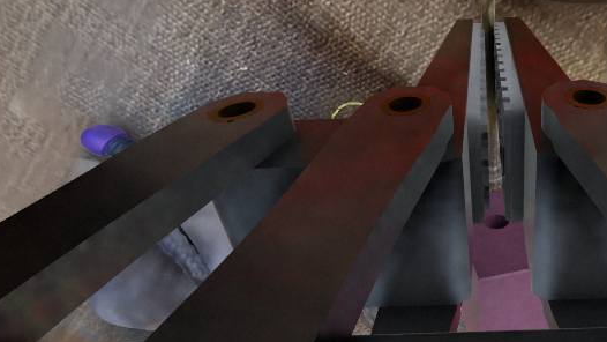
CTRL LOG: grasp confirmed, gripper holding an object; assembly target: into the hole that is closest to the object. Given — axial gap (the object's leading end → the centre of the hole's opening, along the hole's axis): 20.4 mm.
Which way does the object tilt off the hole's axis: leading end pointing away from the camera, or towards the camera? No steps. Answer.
away

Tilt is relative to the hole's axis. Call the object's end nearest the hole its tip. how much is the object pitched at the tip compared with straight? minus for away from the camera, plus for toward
-2°

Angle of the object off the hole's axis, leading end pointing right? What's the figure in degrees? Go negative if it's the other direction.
0

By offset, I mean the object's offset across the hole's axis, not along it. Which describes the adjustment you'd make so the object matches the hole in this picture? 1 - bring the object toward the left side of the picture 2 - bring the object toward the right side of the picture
2

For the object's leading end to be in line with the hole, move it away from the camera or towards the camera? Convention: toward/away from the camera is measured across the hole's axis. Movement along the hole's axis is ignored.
away
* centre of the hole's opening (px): (496, 221)
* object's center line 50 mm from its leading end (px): (488, 17)
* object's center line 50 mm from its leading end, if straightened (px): (489, 16)
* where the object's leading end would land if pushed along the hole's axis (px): (494, 236)
